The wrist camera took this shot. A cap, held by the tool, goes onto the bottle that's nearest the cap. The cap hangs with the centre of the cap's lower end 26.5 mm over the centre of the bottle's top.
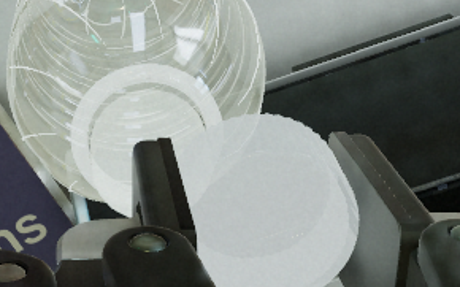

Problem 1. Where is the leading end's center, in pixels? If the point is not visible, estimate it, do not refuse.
x=253, y=192

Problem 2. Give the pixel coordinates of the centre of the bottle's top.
x=152, y=166

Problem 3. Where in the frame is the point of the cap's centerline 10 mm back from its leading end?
x=264, y=222

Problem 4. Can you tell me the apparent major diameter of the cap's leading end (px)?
175

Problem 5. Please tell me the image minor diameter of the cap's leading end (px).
152

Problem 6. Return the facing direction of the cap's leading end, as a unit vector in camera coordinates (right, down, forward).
[-0.02, -0.38, 0.92]

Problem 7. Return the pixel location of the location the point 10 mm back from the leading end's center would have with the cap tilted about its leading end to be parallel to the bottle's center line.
x=264, y=220

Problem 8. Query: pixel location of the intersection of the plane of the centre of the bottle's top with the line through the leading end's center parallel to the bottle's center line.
x=229, y=129

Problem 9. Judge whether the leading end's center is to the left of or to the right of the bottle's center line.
Right

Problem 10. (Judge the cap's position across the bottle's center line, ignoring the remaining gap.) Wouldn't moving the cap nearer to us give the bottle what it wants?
No

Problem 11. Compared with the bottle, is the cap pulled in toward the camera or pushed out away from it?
Pulled in
